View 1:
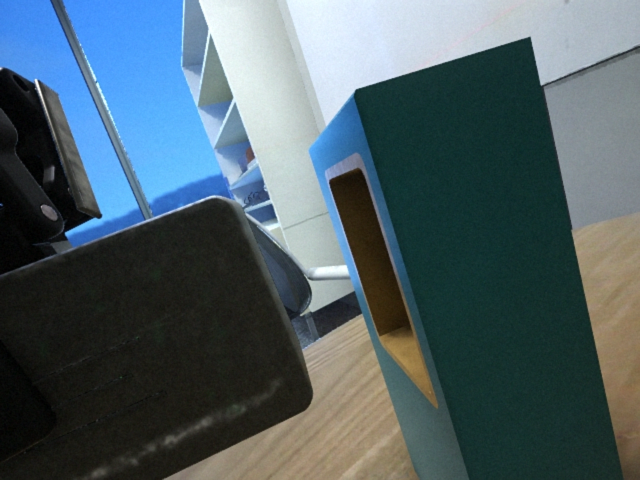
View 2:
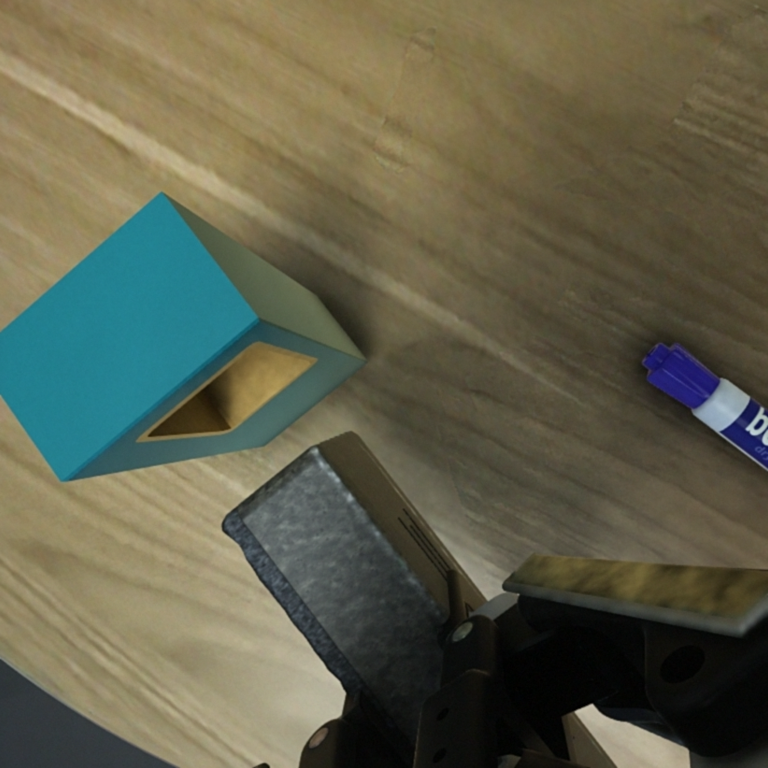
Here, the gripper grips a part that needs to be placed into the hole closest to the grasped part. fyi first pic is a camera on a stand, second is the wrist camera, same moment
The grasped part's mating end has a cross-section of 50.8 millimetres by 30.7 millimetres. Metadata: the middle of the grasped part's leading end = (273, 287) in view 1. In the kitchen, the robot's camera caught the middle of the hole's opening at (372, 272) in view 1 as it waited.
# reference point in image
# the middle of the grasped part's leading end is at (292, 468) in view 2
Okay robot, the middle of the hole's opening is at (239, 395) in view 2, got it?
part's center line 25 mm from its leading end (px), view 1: (177, 328)
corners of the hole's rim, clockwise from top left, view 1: (327, 180), (361, 166), (433, 398), (379, 337)
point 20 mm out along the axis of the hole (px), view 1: (303, 299)
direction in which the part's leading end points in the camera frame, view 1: [0.92, -0.38, 0.13]
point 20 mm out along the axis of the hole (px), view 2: (282, 452)
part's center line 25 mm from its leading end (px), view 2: (351, 544)
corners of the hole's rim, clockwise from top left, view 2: (142, 438), (253, 346), (313, 362), (229, 430)
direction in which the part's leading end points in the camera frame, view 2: [-0.62, -0.78, 0.08]
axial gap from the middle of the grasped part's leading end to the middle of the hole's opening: 26 mm
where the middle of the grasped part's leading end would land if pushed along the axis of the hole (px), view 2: (235, 391)
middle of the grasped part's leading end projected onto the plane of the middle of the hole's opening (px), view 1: (367, 252)
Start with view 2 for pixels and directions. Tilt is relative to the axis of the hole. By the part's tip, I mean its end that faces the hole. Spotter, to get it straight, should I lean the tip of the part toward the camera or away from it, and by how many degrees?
Away from the camera, 2°
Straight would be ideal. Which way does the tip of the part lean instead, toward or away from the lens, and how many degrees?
Toward the lens, 2°
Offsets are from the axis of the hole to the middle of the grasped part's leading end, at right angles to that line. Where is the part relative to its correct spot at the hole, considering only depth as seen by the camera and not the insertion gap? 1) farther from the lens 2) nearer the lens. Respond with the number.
2
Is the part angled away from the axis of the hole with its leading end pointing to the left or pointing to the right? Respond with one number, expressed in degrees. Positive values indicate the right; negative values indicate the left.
-1
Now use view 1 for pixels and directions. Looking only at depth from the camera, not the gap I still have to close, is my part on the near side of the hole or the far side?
It's on the near side.
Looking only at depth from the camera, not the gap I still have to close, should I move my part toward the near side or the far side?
Toward the far side.
